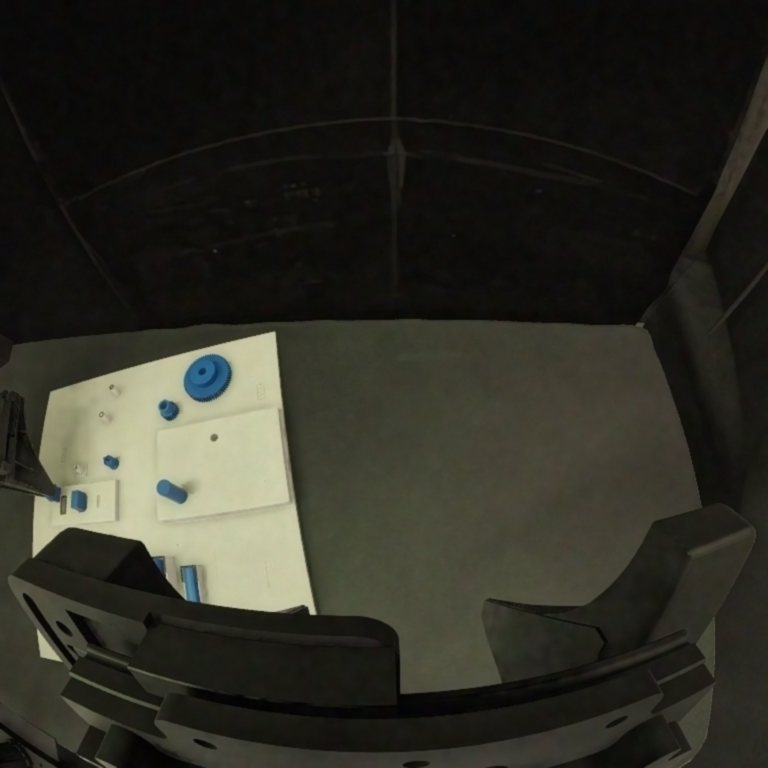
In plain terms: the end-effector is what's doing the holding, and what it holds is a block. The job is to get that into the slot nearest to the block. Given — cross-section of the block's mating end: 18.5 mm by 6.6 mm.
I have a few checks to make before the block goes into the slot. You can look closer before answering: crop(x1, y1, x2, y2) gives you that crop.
crop(30, 450, 130, 550)
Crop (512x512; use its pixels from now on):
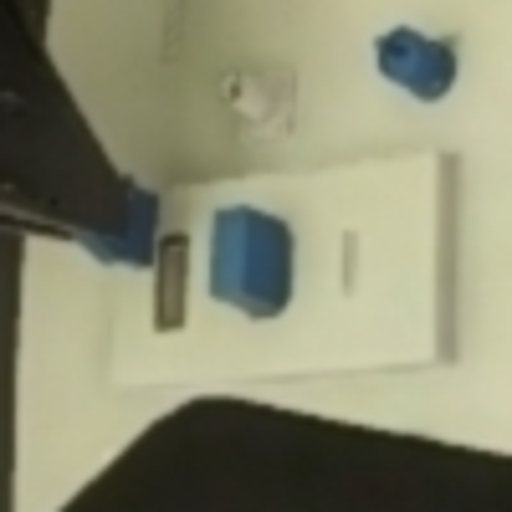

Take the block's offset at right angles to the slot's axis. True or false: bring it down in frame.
True

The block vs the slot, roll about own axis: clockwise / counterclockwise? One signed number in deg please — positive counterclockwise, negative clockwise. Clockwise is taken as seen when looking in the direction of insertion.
-1.7

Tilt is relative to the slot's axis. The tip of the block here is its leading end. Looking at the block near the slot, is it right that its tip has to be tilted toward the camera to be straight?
No

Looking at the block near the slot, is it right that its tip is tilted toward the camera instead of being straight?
Yes

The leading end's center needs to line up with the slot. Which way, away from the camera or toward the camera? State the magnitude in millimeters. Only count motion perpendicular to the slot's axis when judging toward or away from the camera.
2.6 mm toward

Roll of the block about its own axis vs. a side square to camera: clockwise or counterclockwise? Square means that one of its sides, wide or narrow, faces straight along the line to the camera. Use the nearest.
Counterclockwise
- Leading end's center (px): [149, 233]
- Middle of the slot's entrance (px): [171, 282]
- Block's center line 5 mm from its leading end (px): [133, 227]
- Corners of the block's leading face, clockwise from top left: [145, 198], [159, 195], [152, 268], [138, 270]
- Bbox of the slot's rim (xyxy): [160, 242, 182, 321]
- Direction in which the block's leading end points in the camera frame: [0.17, 0.47, 0.86]
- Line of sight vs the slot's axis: 48.3°
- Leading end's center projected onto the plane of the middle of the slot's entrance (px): [174, 243]
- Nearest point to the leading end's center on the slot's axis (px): [145, 272]
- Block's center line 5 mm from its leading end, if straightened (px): [135, 227]
